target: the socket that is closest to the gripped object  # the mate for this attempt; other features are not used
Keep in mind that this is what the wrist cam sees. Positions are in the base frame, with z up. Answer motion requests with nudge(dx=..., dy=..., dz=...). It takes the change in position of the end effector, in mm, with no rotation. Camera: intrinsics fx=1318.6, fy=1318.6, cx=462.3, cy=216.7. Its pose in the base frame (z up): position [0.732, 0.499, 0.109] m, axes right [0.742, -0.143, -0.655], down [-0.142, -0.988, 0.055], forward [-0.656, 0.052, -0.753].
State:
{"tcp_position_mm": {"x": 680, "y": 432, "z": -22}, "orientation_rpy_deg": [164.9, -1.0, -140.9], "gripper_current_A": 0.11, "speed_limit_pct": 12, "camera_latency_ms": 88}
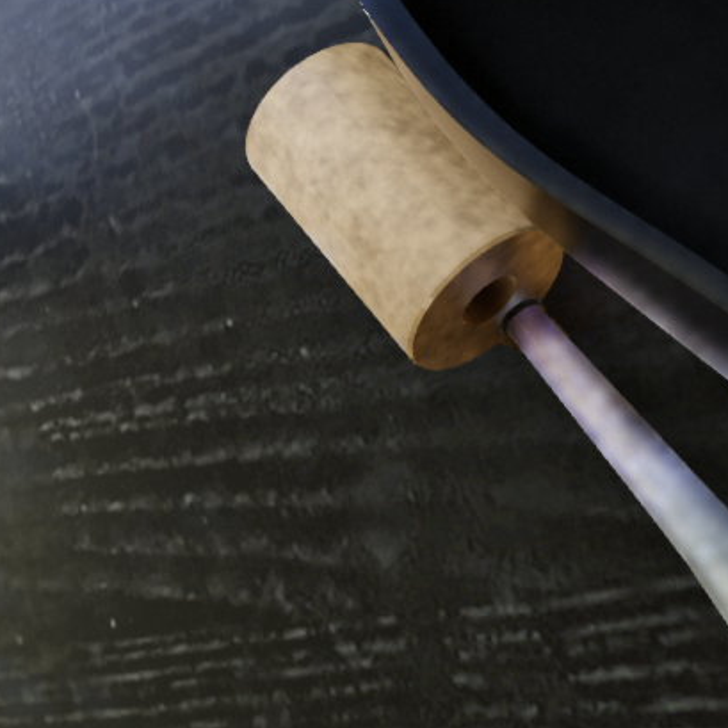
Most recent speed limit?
12%

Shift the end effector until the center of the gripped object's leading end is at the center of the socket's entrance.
nudge(dx=2, dy=2, dz=7)

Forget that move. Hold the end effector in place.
nudge(dx=0, dy=0, dz=0)
